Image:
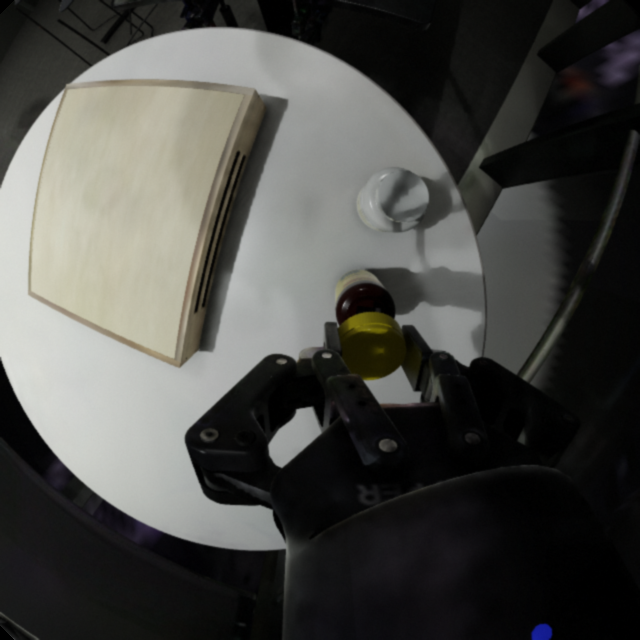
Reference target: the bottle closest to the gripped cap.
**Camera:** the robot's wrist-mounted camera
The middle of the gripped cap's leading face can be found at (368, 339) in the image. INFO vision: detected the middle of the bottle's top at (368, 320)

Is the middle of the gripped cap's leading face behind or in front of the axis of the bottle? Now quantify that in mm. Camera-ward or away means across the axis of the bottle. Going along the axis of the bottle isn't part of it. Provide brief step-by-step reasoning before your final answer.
Leading end at (368, 339), bottle at (368, 320)
Gap along the axis ≈ 60.8 mm
Pushed straight on, it lands at (359, 311)
Its miss has a component of 11.1 px toward the viewer
Scale that way ≈ 1.24 px/mm
Offset = 11.1 / 1.24 = 9.0 mm
Answer: 9.0 mm in front

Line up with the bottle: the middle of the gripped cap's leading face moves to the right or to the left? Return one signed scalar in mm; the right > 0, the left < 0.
4.3

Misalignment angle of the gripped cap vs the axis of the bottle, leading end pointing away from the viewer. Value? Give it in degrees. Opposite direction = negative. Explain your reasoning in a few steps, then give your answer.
If it were straight, the gripped cap would be seen about 22° from end-on
It's seen about 41° from end-on
Its tail end leans 41 - 22 = 19° away from the viewer, so its leading end points toward the viewer
Answer: -19

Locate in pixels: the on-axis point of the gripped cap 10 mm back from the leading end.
(370, 351)

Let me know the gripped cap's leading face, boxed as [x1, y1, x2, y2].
[333, 311, 402, 364]

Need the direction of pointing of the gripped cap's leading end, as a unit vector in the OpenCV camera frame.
[-0.01, -0.60, 0.80]

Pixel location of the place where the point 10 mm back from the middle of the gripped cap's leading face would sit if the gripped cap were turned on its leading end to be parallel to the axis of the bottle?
(370, 346)

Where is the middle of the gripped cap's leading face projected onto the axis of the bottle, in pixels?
(379, 351)

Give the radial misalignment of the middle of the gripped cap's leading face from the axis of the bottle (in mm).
9.9

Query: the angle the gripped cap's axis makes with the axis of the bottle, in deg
20
